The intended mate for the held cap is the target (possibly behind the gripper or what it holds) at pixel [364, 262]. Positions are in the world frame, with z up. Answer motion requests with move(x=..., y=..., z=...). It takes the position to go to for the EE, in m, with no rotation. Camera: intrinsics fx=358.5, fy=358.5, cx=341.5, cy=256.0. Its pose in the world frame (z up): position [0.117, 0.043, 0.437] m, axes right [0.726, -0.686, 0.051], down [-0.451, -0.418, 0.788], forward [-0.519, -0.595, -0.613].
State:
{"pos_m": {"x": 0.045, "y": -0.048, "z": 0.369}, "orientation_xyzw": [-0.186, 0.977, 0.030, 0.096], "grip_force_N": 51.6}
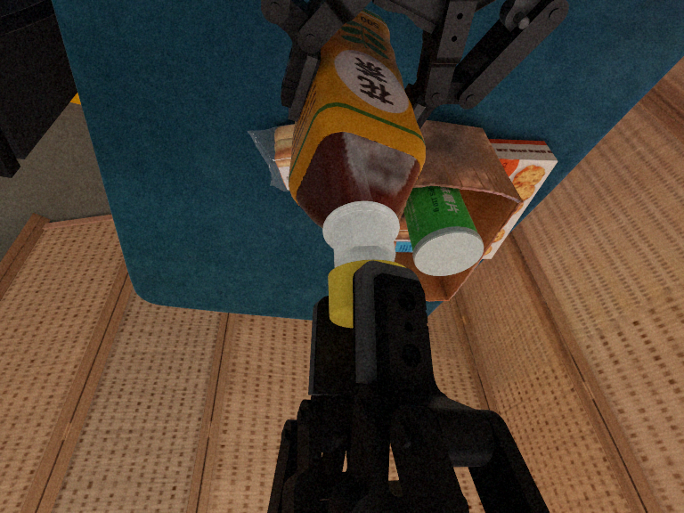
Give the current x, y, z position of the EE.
{"x": 0.045, "y": -0.048, "z": 0.369}
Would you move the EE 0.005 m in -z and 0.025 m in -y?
move(x=0.045, y=-0.073, z=0.364)
